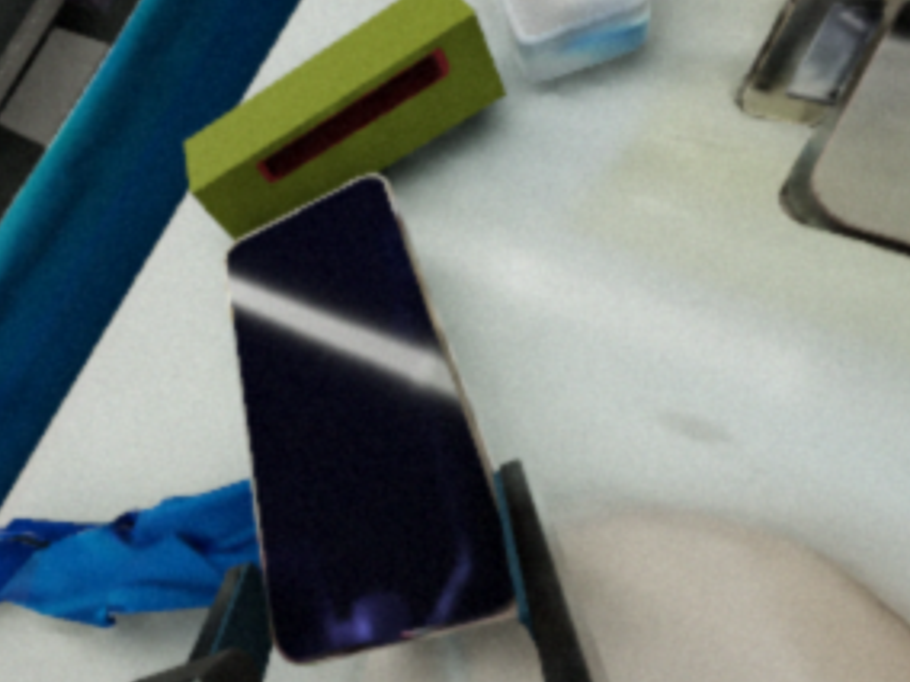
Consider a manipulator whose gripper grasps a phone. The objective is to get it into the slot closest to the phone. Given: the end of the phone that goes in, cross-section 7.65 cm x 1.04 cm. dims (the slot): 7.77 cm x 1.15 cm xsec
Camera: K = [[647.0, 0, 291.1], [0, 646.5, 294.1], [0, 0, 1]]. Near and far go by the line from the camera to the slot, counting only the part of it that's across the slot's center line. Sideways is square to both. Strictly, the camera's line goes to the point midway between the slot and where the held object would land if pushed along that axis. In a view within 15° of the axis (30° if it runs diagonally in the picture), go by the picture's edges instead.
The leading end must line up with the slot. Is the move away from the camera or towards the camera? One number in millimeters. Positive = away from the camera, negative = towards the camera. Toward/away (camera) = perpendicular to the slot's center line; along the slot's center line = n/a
-22.5
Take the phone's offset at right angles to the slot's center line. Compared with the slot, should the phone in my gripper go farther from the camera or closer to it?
It should go closer to the camera.
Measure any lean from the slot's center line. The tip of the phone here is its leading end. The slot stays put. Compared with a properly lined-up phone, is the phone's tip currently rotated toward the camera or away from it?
The tip is rotated 10° toward the camera.
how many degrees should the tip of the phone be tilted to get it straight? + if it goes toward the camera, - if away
-10°
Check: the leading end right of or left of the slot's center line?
left
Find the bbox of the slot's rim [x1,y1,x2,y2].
[261, 52, 444, 180]
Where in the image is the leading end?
[302, 213]
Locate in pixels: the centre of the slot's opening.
[350, 119]
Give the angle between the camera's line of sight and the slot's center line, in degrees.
32
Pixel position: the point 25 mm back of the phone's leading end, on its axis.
[313, 261]
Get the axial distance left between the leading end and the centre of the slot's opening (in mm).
14.8
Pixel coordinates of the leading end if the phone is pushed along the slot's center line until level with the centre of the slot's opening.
[296, 193]
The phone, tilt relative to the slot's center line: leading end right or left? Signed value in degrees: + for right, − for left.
5
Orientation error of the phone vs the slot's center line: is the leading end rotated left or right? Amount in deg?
5° right
